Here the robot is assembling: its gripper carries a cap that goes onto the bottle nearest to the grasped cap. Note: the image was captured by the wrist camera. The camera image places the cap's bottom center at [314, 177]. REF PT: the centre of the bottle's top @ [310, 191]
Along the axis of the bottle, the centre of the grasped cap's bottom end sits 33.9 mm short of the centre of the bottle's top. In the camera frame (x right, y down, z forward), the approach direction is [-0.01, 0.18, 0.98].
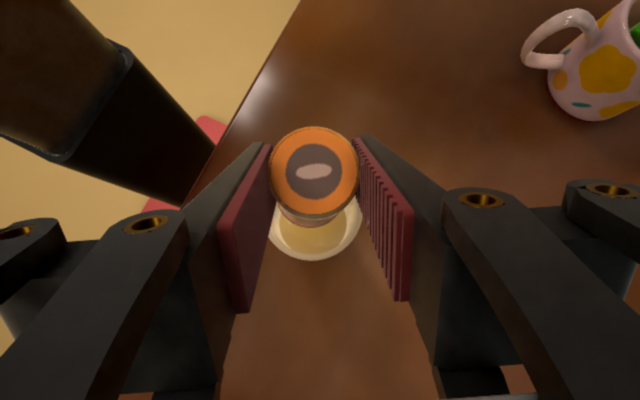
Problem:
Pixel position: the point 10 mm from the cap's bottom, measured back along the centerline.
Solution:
[314, 173]
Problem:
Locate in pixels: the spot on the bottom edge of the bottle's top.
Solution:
[310, 225]
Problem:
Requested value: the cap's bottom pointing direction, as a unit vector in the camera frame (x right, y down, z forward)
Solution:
[0.00, 0.09, 1.00]
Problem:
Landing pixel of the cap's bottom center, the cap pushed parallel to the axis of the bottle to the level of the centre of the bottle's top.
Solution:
[314, 194]
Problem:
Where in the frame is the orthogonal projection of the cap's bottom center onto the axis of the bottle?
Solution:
[308, 173]
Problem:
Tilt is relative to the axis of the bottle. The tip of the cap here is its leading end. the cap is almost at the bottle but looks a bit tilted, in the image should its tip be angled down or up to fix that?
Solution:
its tip should be angled down.
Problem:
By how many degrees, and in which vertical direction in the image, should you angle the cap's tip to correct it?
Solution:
5° down
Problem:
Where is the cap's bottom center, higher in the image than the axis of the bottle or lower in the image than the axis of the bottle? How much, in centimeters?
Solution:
lower, 0.2 cm
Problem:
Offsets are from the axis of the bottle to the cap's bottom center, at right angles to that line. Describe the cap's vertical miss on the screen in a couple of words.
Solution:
Too far down
